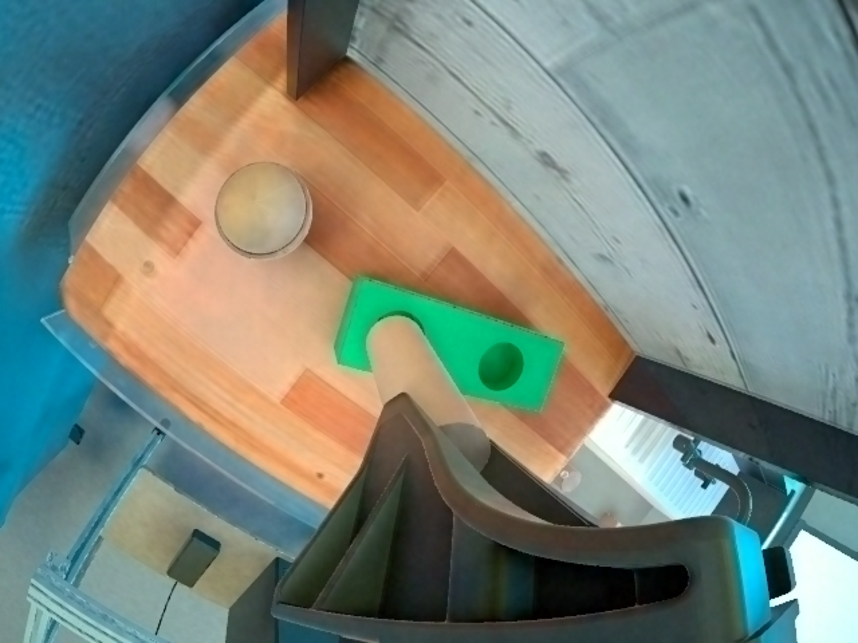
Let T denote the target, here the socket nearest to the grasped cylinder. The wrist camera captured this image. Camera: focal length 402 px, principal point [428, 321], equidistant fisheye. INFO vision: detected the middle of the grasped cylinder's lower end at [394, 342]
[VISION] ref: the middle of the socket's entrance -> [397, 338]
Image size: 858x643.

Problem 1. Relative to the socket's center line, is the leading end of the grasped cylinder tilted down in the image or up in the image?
Up
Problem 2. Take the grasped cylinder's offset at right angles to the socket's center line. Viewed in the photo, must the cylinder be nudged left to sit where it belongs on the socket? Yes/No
No
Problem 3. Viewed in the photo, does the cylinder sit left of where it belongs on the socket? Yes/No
Yes
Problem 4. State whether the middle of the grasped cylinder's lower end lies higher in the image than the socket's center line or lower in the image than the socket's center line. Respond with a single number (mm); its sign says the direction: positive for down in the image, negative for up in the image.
0
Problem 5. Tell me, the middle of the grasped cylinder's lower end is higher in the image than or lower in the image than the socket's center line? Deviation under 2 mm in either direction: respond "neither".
neither
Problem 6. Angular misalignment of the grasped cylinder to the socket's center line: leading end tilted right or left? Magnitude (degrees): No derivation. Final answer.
Right, 1°
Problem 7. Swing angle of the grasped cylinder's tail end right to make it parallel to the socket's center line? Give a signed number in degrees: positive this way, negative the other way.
1
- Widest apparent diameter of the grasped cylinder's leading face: 58 px
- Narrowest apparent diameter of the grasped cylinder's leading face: 52 px
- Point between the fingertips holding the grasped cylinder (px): [430, 414]
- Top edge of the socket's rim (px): [397, 310]
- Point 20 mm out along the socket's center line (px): [406, 347]
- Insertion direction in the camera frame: [-0.28, -0.17, 0.94]
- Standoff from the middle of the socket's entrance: 11 mm
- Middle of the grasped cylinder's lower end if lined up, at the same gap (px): [402, 343]
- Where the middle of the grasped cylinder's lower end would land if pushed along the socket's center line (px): [390, 338]
